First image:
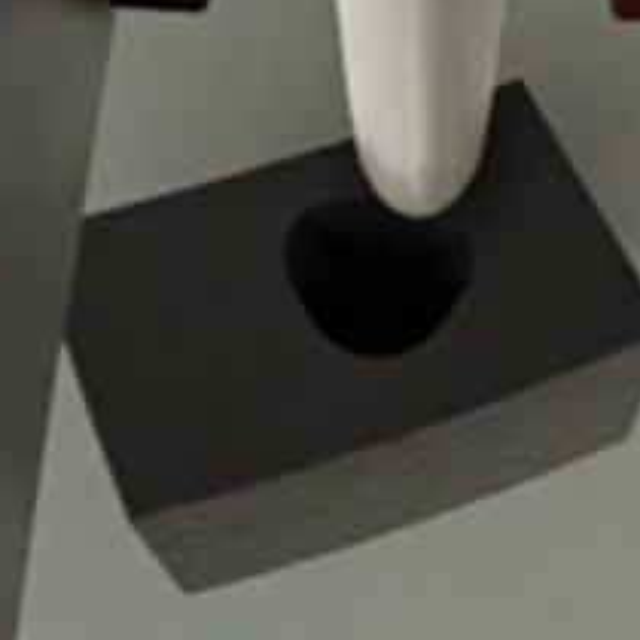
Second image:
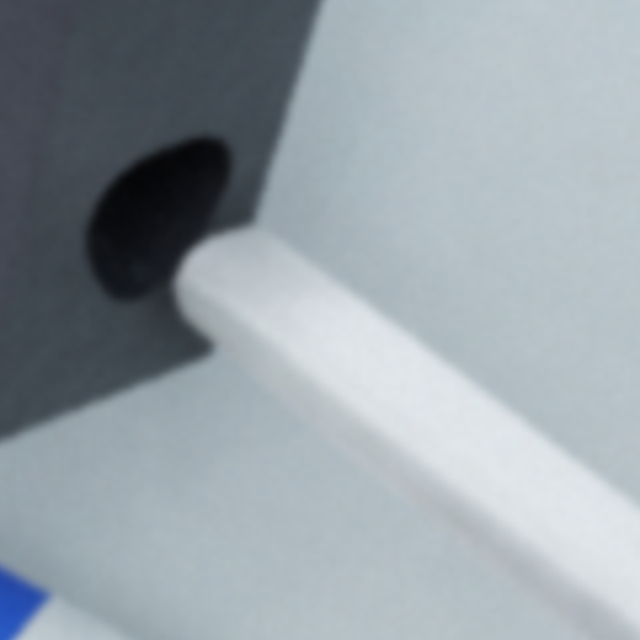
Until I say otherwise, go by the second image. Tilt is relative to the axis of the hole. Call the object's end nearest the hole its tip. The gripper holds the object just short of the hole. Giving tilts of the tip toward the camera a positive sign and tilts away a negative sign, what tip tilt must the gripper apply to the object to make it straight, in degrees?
+6°
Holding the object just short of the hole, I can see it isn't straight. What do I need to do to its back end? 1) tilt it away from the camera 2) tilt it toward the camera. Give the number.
1
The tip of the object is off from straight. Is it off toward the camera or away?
away
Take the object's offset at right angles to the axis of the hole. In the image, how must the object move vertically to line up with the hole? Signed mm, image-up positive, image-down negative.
+1.0 mm
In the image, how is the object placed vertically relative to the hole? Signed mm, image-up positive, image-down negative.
-1.0 mm
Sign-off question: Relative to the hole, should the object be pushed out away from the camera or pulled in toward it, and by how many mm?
In toward the camera, 12.8 mm
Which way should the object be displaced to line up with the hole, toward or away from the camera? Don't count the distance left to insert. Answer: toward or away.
toward
